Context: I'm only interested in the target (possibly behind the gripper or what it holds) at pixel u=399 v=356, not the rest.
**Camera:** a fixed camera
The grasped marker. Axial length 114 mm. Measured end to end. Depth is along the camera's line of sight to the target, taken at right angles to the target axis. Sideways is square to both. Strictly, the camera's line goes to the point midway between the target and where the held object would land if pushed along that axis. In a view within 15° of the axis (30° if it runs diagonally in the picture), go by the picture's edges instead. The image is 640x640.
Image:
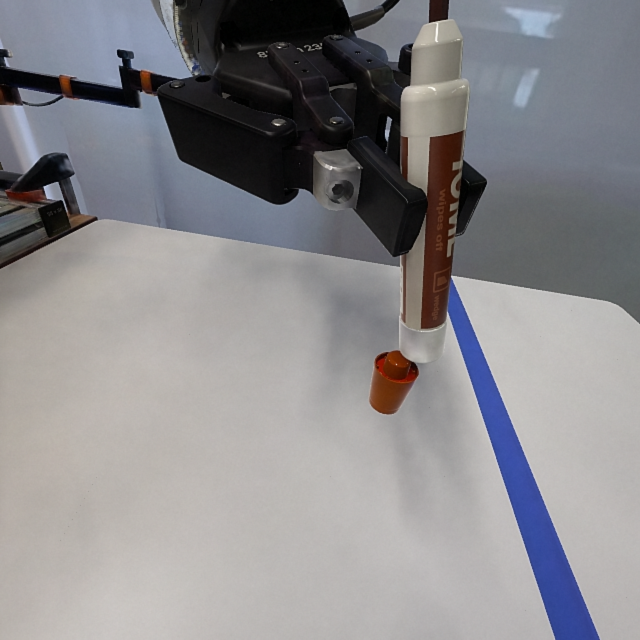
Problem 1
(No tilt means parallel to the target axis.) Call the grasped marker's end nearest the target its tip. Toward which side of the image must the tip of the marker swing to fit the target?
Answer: Left
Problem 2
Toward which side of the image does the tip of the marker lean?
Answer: Right
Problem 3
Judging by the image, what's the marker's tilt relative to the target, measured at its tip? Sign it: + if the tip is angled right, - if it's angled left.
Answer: 13°
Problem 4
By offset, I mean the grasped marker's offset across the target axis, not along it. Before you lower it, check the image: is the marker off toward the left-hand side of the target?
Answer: No
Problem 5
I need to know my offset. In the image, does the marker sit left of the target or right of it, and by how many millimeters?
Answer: Right of it, 6.9 mm
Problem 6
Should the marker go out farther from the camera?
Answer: No
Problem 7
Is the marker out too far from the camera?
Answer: Yes
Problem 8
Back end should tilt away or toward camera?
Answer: away
